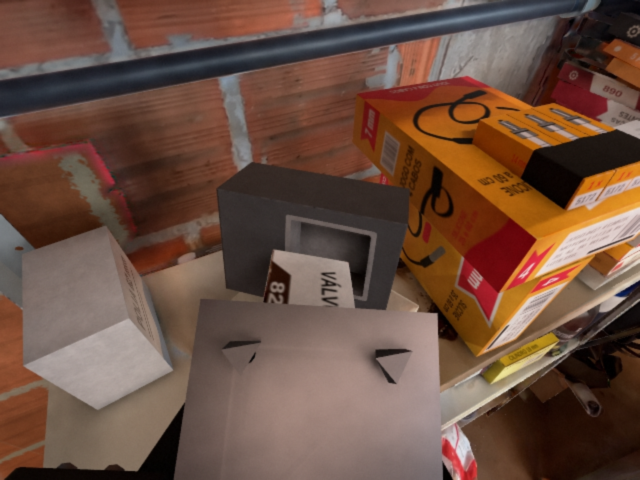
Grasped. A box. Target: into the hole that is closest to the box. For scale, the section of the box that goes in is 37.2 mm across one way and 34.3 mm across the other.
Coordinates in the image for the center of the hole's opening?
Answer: [328, 259]
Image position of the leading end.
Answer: [306, 283]
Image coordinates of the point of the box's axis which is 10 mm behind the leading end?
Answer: [305, 297]
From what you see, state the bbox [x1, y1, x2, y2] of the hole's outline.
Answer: [288, 219, 374, 296]
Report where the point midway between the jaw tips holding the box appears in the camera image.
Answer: [301, 370]
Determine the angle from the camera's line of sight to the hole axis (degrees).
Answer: 37 degrees
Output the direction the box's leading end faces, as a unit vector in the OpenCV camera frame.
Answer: [-0.01, -0.53, 0.85]
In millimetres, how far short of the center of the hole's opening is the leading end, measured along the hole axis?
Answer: 16.0 mm
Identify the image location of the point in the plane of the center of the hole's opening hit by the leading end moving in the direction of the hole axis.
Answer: [314, 264]
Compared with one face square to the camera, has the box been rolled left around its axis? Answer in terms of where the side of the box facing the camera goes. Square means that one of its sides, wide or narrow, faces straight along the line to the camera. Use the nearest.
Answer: no
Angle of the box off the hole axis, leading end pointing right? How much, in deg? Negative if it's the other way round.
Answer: -14
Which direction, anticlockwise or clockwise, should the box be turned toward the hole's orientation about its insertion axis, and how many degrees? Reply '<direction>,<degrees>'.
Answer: anticlockwise,7
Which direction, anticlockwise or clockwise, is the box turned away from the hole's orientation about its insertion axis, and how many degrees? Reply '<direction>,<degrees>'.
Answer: clockwise,7
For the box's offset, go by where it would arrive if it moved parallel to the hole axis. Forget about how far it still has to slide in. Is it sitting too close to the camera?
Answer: No
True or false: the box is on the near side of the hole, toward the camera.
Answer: False
